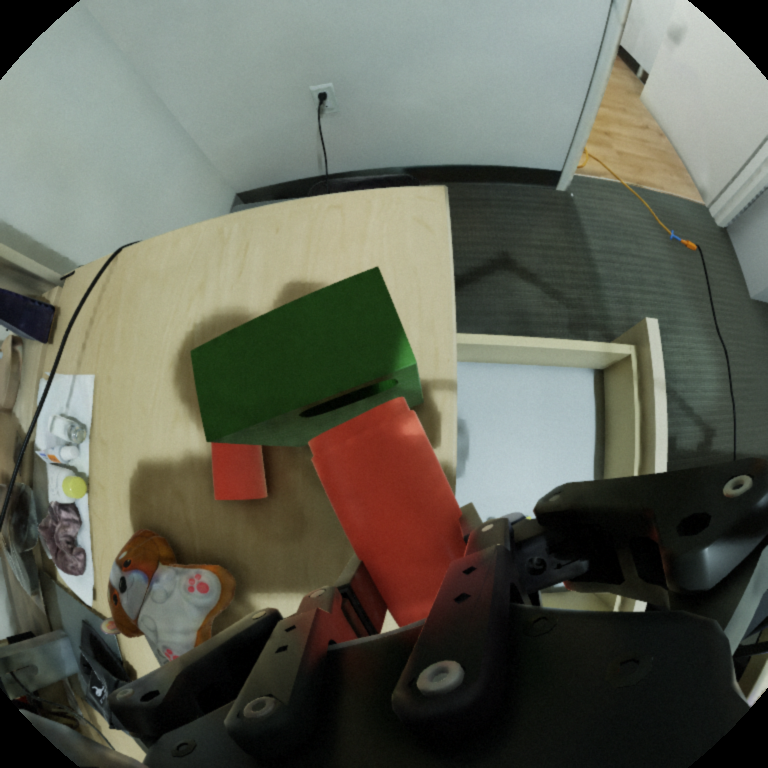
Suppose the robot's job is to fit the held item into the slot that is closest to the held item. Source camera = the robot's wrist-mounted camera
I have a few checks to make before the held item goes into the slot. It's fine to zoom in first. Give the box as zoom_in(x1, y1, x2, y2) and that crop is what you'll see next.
zoom_in(120, 300, 530, 710)
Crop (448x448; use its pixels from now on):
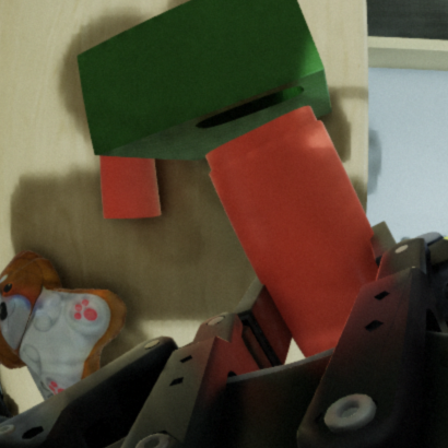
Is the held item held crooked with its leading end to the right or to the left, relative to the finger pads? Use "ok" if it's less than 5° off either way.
ok
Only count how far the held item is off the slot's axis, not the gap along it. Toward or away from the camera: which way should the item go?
Away from the camera
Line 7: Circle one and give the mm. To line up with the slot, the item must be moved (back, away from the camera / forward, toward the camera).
Back, away from the camera, 10.7 mm
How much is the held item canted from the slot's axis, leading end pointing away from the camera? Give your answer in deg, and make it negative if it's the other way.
2
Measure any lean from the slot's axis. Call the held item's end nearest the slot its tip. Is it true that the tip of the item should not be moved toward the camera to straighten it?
No
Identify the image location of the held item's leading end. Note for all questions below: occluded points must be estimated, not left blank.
(258,132)
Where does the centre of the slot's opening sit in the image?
(249,108)
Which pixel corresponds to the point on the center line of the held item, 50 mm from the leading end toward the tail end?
(320,263)
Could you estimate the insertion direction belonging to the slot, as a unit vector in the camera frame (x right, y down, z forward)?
[-0.33, -0.92, 0.22]
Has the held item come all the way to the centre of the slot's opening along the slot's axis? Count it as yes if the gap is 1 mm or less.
No
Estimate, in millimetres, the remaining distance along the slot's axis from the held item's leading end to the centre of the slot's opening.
11.3 mm
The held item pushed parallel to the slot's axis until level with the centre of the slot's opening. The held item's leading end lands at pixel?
(248,102)
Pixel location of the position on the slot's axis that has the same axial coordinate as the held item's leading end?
(258,136)
